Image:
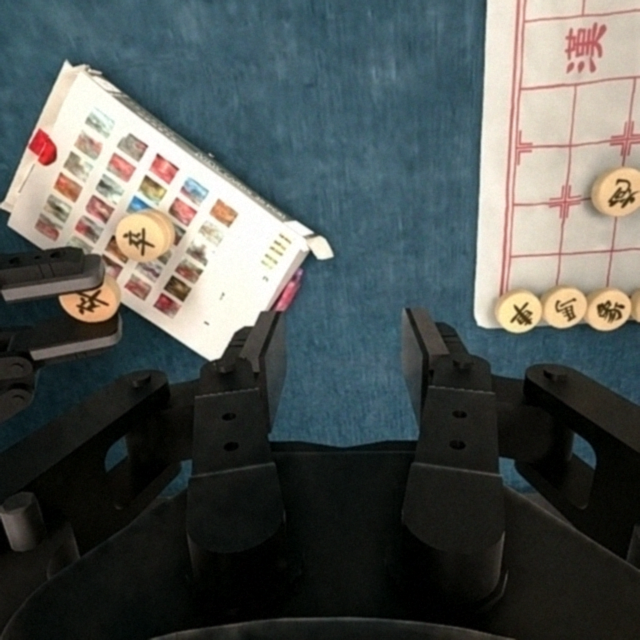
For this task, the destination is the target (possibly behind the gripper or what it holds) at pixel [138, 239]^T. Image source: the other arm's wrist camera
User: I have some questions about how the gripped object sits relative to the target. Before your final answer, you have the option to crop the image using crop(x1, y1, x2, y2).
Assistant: crop(20, 150, 230, 360)
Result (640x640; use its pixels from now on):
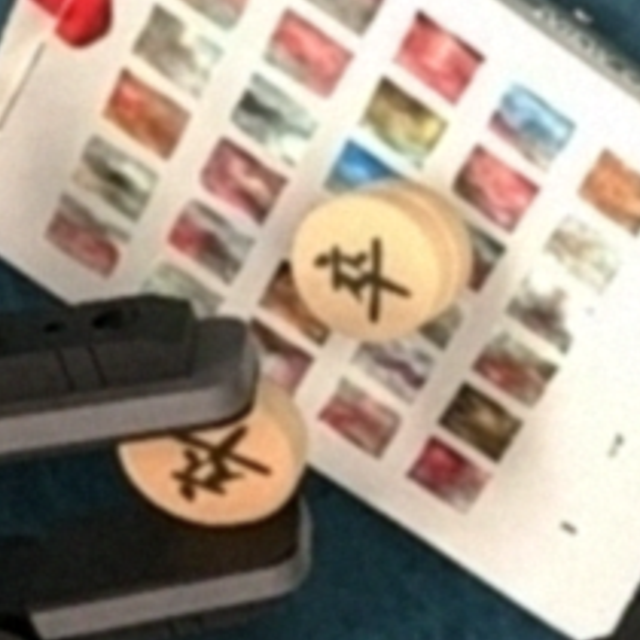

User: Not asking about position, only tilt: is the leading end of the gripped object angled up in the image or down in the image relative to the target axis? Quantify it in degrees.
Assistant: up, 15°

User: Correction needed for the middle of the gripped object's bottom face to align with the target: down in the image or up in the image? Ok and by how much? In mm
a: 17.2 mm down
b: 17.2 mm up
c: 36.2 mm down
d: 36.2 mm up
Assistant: b

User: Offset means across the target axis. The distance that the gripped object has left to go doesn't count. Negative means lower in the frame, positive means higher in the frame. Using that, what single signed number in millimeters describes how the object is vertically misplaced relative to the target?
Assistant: -17.2 mm

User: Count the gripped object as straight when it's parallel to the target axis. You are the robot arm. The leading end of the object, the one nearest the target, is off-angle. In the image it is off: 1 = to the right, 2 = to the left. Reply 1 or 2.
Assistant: 2

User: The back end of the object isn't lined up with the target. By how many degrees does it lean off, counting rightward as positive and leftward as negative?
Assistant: +7°

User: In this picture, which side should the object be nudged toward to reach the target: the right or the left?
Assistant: It should be nudged toward the right.

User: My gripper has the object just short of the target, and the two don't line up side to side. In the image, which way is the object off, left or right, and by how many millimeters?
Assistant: Left, 11.7 mm

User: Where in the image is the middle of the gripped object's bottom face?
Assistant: x=224, y=425

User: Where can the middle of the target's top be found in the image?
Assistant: x=362, y=271

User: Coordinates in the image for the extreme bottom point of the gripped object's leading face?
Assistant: x=244, y=492

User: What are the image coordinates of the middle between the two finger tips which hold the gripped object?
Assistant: x=226, y=460

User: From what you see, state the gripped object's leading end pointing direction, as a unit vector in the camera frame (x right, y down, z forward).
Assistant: [-0.09, -0.59, 0.80]

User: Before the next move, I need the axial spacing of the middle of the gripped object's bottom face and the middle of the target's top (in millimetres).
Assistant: 31.8 mm

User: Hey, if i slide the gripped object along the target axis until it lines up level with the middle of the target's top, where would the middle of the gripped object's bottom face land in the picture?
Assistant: x=309, y=369

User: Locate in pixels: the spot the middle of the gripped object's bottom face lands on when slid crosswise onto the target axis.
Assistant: x=282, y=317

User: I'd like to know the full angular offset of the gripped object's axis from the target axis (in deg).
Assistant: 17°
